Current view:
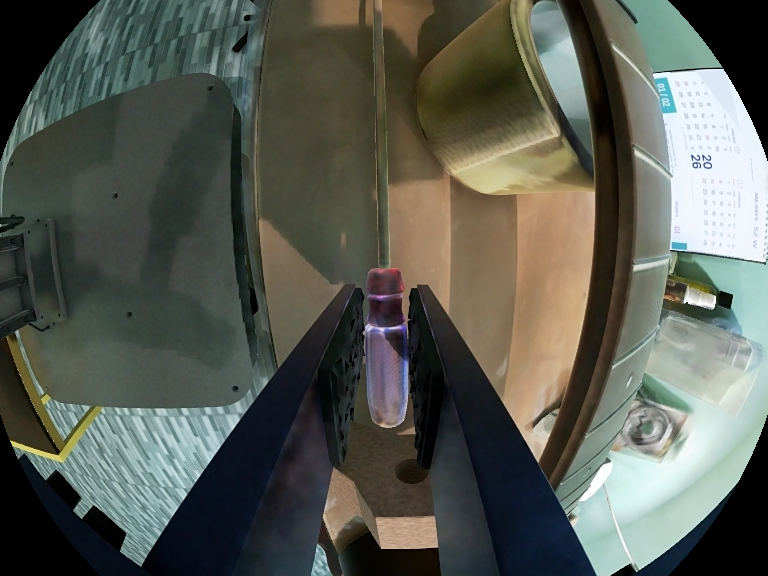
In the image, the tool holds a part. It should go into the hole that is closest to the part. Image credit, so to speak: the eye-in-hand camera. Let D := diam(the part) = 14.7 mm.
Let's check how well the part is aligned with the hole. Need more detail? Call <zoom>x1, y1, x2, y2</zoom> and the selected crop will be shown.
<zoom>240, 230, 530, 520</zoom>
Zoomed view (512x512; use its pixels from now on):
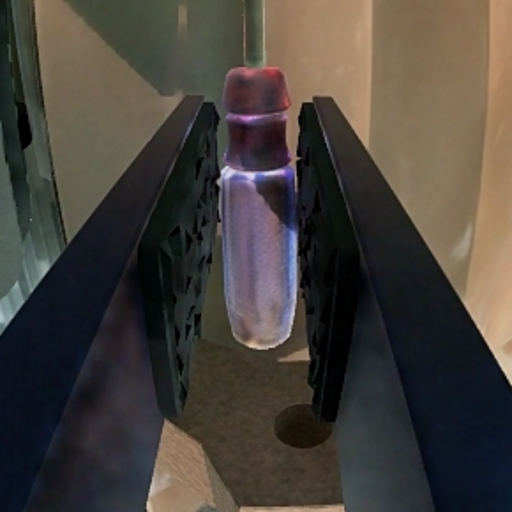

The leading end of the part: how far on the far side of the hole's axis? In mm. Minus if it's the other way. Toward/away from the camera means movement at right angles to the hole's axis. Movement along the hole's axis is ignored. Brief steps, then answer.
Leading end at x=261, y=335, hole at x=303, y=425
Gap along the axis ≈ 33.9 mm
Pushed straight in, it lands at x=267, y=428
Its miss has a component of 2.0 px towards the camera
Scale that way ≈ 2.9 px/mm
Offset = 2.0 / 2.9 = 0.7 mm
Final answer: -0.7

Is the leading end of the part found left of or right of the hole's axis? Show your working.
Leading end at x=261, y=335, hole at x=303, y=425
Gap along the axis ≈ 33.9 mm
Pushed straight in, it lands at x=267, y=428
Its miss has a component of 35.9 px left
Scale that way ≈ 3.93 px/mm
Offset = 35.9 / 3.93 = 9.1 mm
Final answer: Left

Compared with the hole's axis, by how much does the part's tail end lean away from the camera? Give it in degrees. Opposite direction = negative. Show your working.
If it were straight, the part would be seen about 48° from end-on
It's seen about 55° from end-on
Its tail end leans 55 - 48 = 7° away from the camera, so its leading end points towards the camera
Final answer: 7

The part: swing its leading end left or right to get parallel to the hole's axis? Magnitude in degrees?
Right, 1°

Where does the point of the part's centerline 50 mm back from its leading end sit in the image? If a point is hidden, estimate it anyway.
x=256, y=105

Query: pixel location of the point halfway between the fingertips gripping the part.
x=257, y=164

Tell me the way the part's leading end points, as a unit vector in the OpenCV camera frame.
[0.03, 0.99, 0.14]

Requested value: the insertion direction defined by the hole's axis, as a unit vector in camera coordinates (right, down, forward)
[0.05, 0.97, 0.25]

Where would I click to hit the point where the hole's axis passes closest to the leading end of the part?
x=304, y=332
